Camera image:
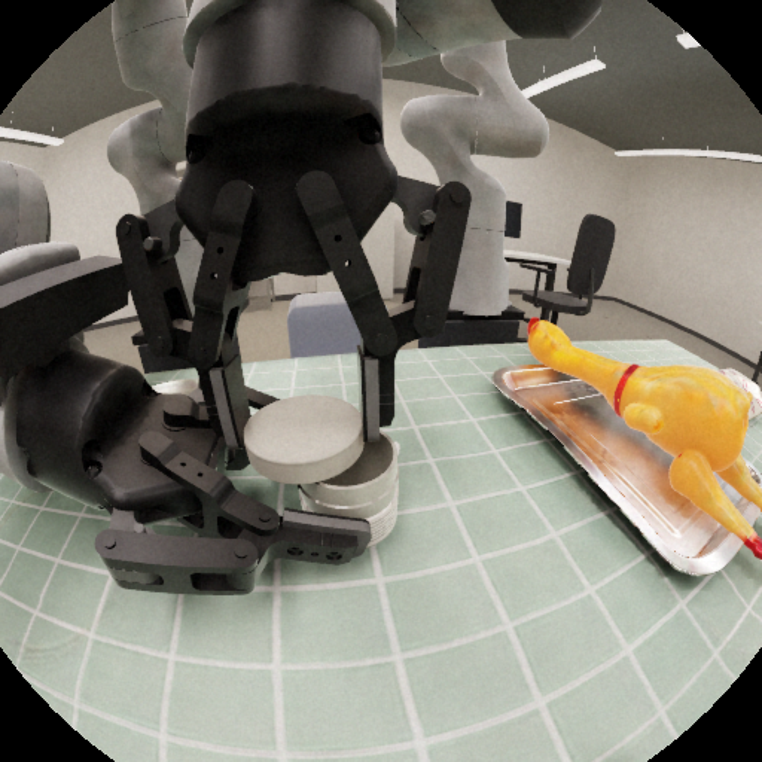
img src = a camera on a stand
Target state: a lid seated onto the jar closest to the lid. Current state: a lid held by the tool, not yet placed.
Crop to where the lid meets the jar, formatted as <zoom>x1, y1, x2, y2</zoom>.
<zoom>110, 260, 450, 600</zoom>
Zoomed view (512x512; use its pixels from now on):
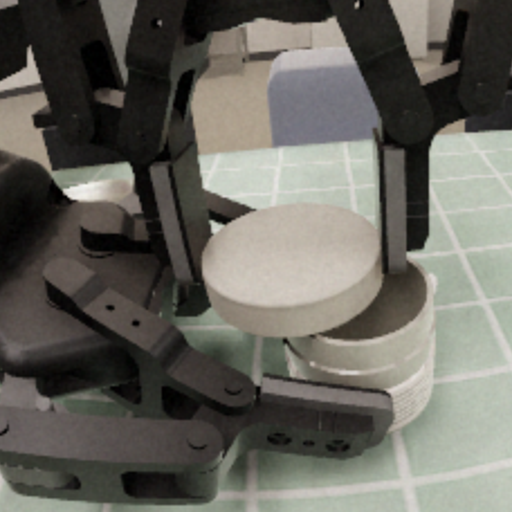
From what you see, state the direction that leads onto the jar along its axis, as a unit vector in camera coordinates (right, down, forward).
[-0.01, 0.89, 0.45]
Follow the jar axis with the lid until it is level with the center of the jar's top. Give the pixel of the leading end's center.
x=295, y=281
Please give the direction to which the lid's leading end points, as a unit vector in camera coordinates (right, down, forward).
[0.01, 0.90, 0.44]
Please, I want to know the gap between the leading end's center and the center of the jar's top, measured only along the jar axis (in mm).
1.8
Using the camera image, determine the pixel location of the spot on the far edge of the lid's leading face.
x=293, y=231
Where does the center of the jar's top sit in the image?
x=355, y=288
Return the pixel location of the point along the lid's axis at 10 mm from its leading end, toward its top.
x=289, y=249
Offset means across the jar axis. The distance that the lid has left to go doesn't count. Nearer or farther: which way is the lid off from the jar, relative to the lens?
Farther
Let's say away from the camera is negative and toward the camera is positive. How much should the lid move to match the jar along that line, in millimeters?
+6.4 mm
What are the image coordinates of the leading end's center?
x=294, y=277
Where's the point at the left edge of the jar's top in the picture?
x=277, y=297
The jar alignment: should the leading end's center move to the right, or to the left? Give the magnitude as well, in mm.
17.6 mm right
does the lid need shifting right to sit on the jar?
yes
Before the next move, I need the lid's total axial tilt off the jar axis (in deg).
2
